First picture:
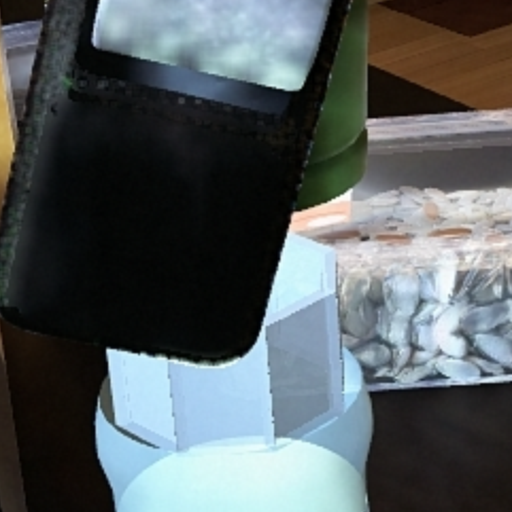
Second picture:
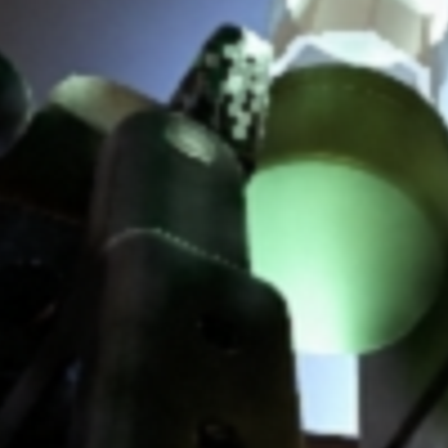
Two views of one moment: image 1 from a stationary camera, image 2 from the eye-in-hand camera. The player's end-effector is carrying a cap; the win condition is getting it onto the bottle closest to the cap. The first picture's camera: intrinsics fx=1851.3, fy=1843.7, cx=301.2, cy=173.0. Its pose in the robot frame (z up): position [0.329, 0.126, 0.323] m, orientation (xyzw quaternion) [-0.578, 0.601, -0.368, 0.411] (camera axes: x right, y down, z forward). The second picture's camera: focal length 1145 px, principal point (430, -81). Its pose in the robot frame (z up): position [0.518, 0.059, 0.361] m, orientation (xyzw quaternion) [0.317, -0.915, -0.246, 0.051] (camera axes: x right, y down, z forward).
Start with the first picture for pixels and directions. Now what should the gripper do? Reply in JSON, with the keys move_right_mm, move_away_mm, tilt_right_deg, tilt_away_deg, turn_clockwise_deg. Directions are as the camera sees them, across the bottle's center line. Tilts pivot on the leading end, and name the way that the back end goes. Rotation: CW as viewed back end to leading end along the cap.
{"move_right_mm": -0.1, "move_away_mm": 0.5, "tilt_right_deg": -4, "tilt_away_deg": -2, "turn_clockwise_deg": 0}
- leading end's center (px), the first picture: (210, 164)
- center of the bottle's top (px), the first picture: (220, 276)
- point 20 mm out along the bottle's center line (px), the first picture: (200, 68)
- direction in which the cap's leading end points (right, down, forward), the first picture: [0.00, 0.93, 0.36]
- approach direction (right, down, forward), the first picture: [0.07, 0.92, 0.39]
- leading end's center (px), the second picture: (340, 165)
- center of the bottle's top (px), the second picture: (348, 102)
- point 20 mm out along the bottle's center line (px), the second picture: (325, 218)
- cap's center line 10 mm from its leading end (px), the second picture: (329, 222)
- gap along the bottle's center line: 11.2 mm
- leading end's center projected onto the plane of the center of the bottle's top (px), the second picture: (352, 104)
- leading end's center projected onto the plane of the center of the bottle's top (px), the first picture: (221, 278)

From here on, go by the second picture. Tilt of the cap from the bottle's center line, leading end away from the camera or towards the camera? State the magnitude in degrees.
4° away
